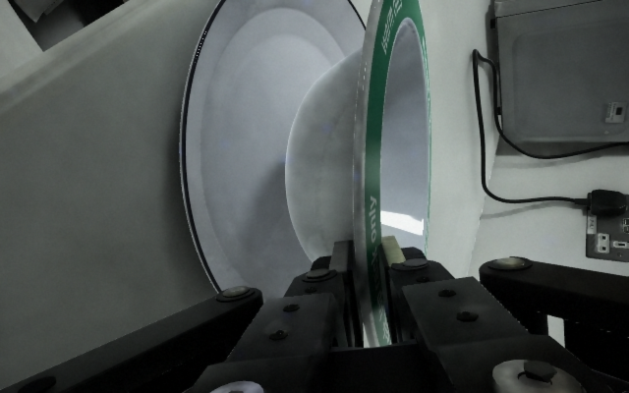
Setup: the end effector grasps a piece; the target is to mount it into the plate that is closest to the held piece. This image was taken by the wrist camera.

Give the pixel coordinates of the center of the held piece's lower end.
[317, 174]

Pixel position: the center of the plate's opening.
[324, 157]

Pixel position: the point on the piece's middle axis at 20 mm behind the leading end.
[356, 174]

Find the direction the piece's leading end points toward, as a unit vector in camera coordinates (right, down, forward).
[-0.93, -0.03, 0.38]

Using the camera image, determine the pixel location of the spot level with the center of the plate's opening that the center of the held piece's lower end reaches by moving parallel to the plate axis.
[296, 173]

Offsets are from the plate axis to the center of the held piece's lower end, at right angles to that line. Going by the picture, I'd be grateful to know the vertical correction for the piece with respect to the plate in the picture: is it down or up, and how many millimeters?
Up, 9 mm

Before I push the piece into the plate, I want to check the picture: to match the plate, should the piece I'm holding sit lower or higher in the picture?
higher

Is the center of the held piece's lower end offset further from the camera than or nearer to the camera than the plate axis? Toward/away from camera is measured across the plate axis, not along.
nearer

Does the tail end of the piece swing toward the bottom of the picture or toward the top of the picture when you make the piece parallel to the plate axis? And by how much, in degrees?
1° down

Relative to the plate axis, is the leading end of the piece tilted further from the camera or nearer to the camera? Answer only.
nearer
